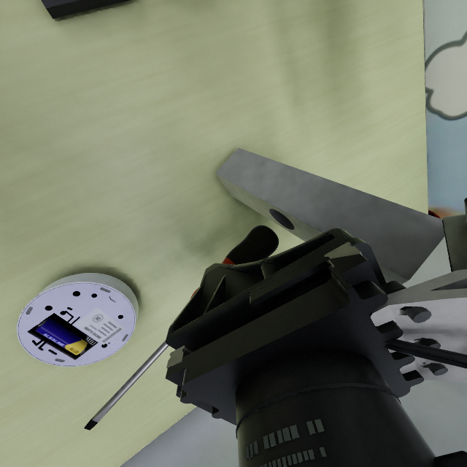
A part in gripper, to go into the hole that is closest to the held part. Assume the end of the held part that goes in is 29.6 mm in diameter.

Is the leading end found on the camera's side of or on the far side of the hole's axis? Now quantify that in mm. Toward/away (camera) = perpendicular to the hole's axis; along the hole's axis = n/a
Hard to tell from this view: probably between 4.0 mm to the camera's side and 10.0 mm to the far side. I'd look again from closer, or from another side.
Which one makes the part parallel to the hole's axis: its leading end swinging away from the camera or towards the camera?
towards
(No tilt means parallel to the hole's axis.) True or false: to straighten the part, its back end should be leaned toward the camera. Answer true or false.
false
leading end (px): (270, 232)
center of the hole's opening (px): (281, 219)
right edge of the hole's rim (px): (293, 229)
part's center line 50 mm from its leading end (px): (235, 270)
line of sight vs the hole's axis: 74.0°
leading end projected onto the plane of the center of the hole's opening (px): (281, 219)
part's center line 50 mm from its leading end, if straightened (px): (236, 271)
